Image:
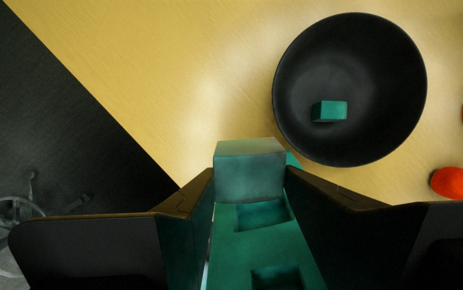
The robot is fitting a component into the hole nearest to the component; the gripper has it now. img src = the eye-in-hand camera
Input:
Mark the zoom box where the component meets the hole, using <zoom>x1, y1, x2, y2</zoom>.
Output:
<zoom>160, 60, 390, 290</zoom>
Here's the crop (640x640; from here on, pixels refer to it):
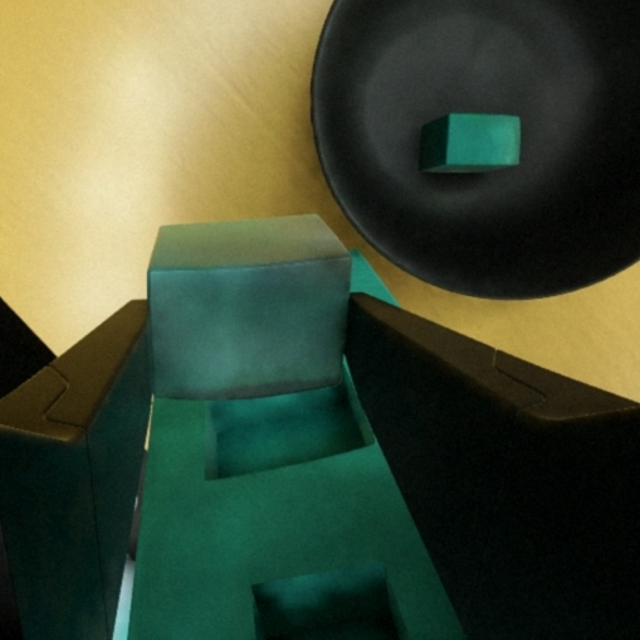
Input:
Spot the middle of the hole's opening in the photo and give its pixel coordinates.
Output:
(280, 415)
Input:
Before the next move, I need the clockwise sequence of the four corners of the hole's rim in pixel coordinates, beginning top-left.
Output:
(202, 389), (342, 360), (381, 448), (205, 482)
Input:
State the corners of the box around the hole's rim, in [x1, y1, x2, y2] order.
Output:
[202, 360, 381, 482]
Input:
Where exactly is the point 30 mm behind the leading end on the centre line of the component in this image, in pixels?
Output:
(240, 237)
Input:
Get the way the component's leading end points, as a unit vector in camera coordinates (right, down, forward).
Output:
[0.04, 0.95, 0.31]
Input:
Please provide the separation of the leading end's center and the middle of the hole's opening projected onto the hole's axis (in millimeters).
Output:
35.4 mm
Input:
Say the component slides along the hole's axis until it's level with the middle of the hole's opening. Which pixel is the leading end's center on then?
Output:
(270, 474)
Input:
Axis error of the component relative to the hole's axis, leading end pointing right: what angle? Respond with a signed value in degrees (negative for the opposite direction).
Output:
-12
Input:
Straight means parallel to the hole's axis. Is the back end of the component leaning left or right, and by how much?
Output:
Right, 12°
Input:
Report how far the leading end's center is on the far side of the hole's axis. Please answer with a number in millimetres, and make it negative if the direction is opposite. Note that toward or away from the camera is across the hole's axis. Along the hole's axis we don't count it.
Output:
-21.1
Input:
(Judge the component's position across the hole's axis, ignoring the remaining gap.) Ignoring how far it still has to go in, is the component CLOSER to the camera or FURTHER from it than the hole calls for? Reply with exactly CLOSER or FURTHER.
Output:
CLOSER
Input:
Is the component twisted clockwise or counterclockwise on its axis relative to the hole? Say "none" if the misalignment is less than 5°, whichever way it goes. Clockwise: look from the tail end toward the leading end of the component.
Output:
none
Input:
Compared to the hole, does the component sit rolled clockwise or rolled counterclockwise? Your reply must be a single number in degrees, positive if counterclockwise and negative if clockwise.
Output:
1
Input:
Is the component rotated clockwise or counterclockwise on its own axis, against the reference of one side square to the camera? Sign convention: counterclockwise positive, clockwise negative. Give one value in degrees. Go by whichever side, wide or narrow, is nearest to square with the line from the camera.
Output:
5
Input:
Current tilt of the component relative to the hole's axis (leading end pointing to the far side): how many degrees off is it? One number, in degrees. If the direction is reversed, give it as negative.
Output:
-2
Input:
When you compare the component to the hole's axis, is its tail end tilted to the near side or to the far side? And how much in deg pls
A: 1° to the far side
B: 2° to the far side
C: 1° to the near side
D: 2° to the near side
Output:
B
